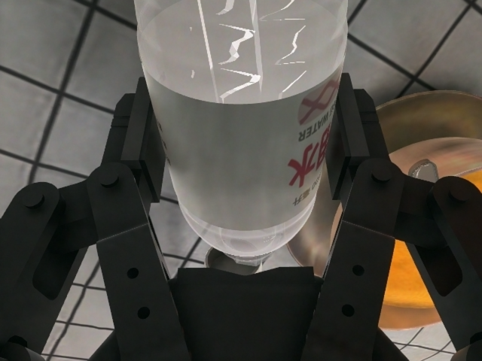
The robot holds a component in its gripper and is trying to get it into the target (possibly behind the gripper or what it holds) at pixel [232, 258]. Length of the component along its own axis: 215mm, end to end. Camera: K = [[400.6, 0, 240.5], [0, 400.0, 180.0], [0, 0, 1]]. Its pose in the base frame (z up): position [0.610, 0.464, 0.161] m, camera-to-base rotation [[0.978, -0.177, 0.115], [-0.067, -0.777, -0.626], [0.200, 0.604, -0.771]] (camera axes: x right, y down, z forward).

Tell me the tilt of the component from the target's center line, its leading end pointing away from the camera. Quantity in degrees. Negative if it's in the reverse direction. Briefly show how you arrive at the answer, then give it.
Leading end at x=250, y=244
50 mm back along its center line: x=249, y=180
If it were straight, that would be at x=249, y=161
The difference has a component of 16.3 px towards the camera
At about 1.49 px/mm, that's 16.3 / 1.49 = 10.9 mm
Its back end leans asin(10.9 / 50) = 13° that way, so its leading end points away from the camera
Answer: 13
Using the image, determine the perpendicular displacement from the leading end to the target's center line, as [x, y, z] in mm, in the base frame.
[-8.7, 0.4, -2.1]
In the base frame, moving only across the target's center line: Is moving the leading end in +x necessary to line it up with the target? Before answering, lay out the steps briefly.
Move right ≈ -8.9 mm, along [0.98, -0.05, 0.18]
Move away from the camera ≈ 0.5 mm, along [0.18, -0.01, -0.98]
x: -8.9 × 0.98 + 0.5 × 0.18 = -8.6 mm
Answer: No
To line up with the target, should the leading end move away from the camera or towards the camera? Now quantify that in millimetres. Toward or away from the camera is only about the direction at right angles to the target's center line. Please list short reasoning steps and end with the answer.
Leading end at x=250, y=244, target at x=232, y=258
Gap along the axis ≈ 11.1 mm
Pushed straight in, it lands at x=250, y=259
Its miss has a component of 0.7 px towards the camera
Scale that way ≈ 1.52 px/mm
Offset = 0.7 / 1.52 = 0.5 mm
Answer: 0.5 mm away
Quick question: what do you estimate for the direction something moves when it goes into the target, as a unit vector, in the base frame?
[-0.05, -1.00, 0.00]
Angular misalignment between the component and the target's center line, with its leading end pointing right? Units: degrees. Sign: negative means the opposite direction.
1
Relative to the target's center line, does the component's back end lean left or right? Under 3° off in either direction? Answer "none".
none
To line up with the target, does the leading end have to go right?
No
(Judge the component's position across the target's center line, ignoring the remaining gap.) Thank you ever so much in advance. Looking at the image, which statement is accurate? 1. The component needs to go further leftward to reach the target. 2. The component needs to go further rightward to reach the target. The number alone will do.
1
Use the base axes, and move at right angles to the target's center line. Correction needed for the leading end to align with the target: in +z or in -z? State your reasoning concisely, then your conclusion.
Move right ≈ -8.9 mm, along [0.98, -0.05, 0.18]
Move away from the camera ≈ 0.5 mm, along [0.18, -0.01, -0.98]
z: -8.9 × 0.18 + 0.5 × -0.98 = -2.1 mm
Answer: -z
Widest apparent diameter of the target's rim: 50 px
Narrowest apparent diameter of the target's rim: 39 px
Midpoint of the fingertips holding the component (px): x=244, y=100
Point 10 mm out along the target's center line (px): x=232, y=245
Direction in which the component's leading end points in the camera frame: [0.03, 0.63, 0.78]
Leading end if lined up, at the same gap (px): x=232, y=243
